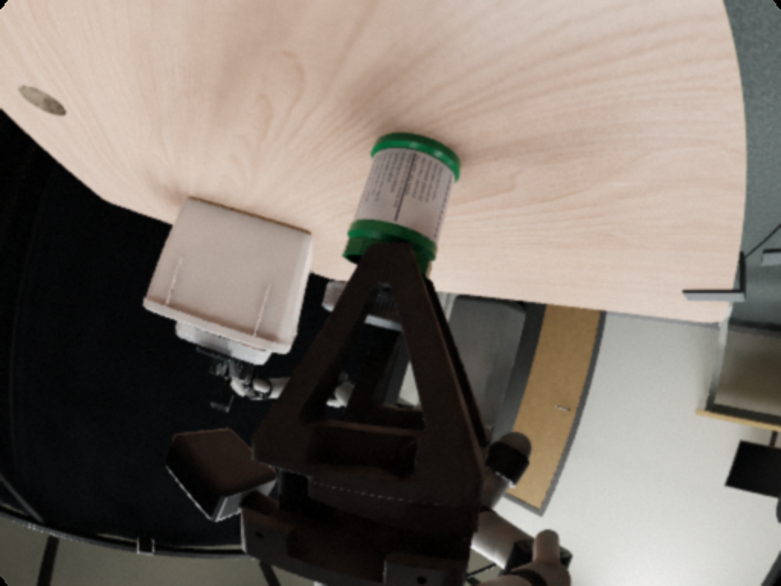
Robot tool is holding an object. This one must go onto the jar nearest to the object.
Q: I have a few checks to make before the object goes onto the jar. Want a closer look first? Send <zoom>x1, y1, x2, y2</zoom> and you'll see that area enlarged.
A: <zoom>300, 180, 490, 370</zoom>
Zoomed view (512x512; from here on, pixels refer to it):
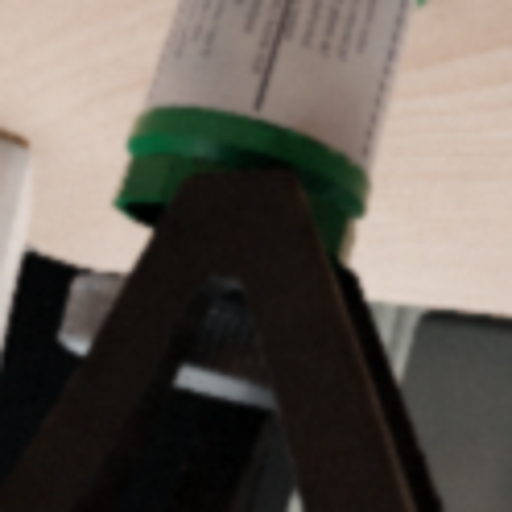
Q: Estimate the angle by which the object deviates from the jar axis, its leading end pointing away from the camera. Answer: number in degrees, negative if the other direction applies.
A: +4
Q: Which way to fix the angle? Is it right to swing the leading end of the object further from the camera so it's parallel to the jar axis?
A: No
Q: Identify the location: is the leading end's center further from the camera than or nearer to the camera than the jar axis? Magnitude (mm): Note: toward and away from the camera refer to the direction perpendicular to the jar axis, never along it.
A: Unclear from this view: probably between 7.0 mm nearer and 9.0 mm further. A closer look or another angle would help.
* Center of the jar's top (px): (229, 238)
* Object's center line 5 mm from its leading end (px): (200, 352)
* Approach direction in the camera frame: [0.27, -0.96, 0.09]
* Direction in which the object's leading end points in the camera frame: [0.26, -0.95, 0.17]
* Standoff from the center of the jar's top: 11.9 mm
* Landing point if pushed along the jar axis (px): (231, 242)
